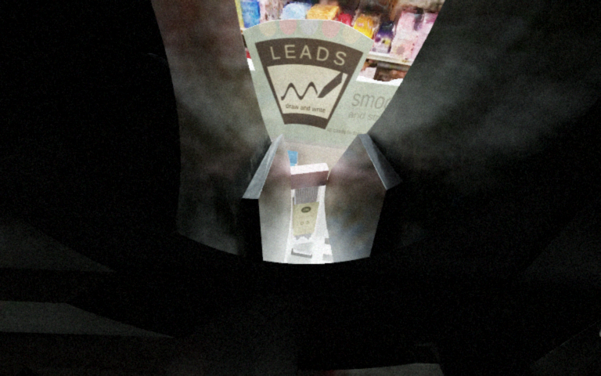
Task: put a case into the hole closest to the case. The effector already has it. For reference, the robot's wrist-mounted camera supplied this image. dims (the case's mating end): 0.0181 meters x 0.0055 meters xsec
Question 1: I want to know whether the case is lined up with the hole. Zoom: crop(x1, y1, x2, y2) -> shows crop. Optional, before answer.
crop(250, 170, 350, 270)
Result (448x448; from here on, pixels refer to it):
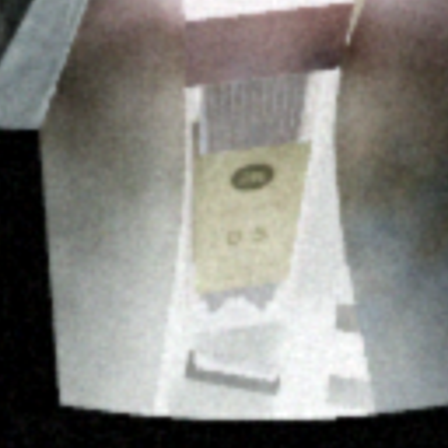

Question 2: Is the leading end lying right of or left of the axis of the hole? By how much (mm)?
Left, 0.3 mm

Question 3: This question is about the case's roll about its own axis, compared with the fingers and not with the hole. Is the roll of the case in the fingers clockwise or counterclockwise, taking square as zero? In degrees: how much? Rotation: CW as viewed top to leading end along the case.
Counterclockwise, 12°

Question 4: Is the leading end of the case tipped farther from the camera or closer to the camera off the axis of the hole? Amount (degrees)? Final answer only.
Closer, 3°

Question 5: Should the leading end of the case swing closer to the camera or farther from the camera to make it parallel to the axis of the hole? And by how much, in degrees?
Farther, 3°

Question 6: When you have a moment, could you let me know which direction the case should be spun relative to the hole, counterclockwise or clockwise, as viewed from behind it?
Clockwise

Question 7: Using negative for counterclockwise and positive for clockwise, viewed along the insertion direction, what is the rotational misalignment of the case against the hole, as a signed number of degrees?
-20°
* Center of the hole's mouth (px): (233, 372)
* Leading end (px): (235, 313)
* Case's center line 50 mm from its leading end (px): (250, 129)
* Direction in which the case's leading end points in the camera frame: [-0.03, 0.63, 0.78]
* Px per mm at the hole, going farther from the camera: 5.4
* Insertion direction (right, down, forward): [-0.02, 0.58, 0.81]
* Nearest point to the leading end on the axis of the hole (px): (237, 314)
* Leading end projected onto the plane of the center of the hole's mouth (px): (231, 371)
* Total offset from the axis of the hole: 0.4 mm
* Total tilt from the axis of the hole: 3°
